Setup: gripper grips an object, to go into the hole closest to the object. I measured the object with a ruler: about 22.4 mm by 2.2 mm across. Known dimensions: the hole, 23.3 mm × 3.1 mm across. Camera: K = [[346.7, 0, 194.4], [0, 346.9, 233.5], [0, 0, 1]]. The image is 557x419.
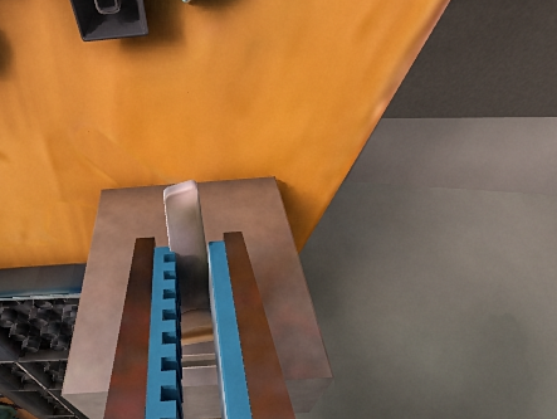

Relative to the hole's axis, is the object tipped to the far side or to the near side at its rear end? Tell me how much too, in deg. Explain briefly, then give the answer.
If it were straight, the object would be seen about 23° from end-on
It's seen about 22° from end-on
Its rear end leans 23 - 22 = 1° to the near side, so its leading end points to the far side
Final answer: near side, 1°
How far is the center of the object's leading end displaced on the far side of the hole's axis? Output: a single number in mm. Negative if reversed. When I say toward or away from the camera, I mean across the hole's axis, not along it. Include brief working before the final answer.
Leading end at [199, 340], hole at [200, 360]
Gap along the axis ≈ 1.7 mm
Pushed straight in, it lands at [199, 342]
Its miss has a component of 18.4 px to the far side
Scale that way ≈ 3.44 px/mm
Offset = 18.4 / 3.44 = 5.3 mm
Final answer: +5.3
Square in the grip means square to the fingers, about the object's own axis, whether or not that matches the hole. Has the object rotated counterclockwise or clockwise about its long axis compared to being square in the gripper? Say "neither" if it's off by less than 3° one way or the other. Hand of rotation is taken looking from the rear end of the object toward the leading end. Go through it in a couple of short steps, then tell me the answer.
Across its leading end, its midline runs from [161, 346] to [236, 333]
Square in the fingers, that would run from [161, 342] to [237, 337]
So it's rolled about 6° counterclockwise
Final answer: counterclockwise
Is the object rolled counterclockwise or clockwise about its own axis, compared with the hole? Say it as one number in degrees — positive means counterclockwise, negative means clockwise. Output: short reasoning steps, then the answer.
Across its leading end, its midline runs from [161, 346] to [236, 333]
Matched to the hole, that would run from [161, 342] to [237, 337]
So it's rolled about 7° counterclockwise
Final answer: +7
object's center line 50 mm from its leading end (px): [188, 226]
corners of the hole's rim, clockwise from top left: [159, 358], [241, 352], [242, 363], [159, 369]
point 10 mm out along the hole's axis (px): [198, 346]
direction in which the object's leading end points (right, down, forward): [0.05, 0.63, 0.77]
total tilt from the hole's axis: 1°
